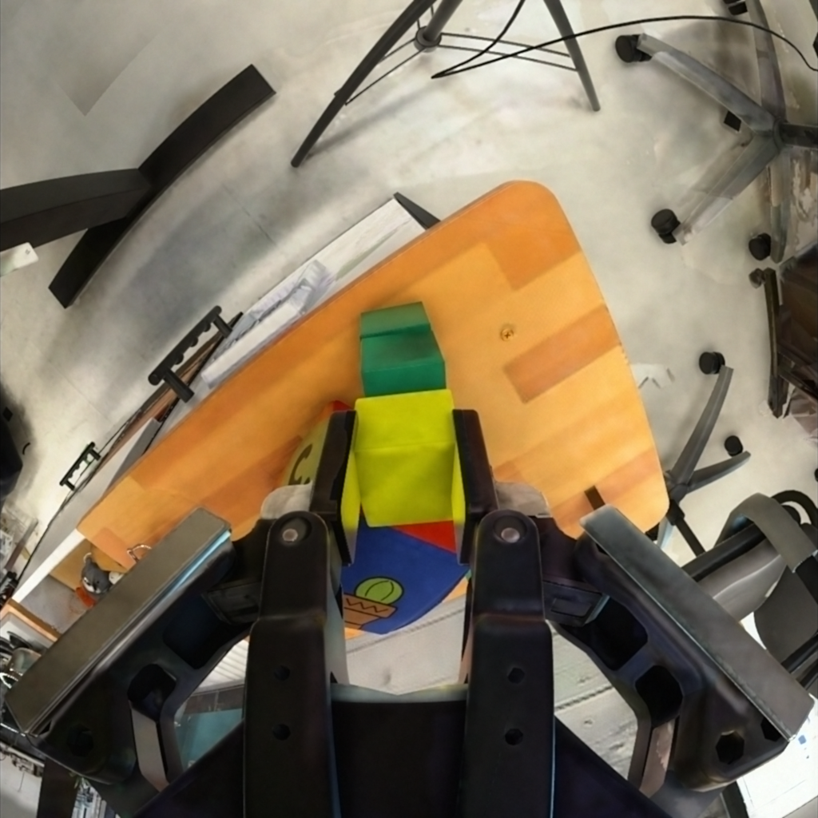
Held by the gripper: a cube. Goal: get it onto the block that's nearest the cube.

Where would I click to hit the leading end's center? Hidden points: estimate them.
[409, 431]

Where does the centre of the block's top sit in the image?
[406, 402]

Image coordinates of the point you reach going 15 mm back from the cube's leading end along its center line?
[409, 461]

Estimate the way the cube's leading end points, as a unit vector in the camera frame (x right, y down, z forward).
[0.00, -0.55, 0.84]

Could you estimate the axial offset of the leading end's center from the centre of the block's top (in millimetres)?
18.2

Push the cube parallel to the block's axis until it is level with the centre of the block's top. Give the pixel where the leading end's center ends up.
[404, 401]

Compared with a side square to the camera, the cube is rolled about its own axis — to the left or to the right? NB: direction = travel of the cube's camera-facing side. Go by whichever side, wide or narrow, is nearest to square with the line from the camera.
Left

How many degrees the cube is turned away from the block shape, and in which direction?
2° counterclockwise

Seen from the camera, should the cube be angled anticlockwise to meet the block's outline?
No

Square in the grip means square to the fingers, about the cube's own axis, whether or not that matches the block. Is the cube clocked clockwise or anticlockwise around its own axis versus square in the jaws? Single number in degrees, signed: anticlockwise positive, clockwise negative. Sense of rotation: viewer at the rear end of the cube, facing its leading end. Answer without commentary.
6

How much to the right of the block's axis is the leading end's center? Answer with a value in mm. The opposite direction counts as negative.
-0.8

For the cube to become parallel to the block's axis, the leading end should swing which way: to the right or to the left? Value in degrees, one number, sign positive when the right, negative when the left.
-5

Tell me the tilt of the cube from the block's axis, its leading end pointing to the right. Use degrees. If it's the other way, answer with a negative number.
5
